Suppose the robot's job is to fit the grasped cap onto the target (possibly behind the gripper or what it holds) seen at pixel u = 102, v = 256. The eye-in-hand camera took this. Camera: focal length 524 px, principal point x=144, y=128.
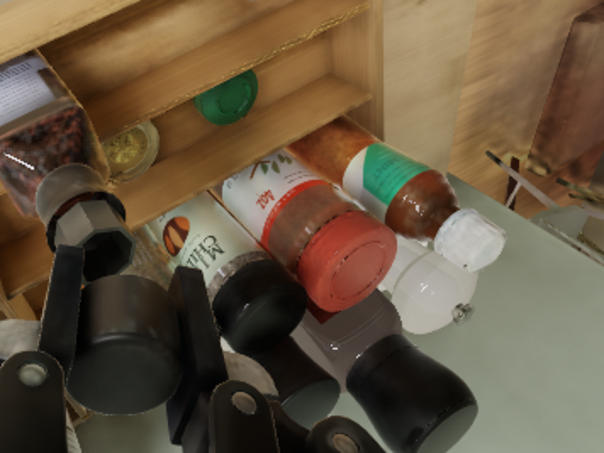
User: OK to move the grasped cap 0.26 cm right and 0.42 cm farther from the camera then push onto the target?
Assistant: Not yet. Tilt the grasped cap's back end 21 degrees right and 9 degrees farther from the camera, pivoting on its leading end. Then make that move, and guide it straight on.
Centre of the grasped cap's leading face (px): x=122, y=314
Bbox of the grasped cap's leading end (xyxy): [69, 274, 175, 351]
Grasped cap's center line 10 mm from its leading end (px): x=122, y=347
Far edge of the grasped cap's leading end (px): x=138, y=349
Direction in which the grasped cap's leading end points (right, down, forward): [-0.03, -0.46, 0.89]
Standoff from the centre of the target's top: 2.48 cm
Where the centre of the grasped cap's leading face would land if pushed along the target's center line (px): x=90, y=252
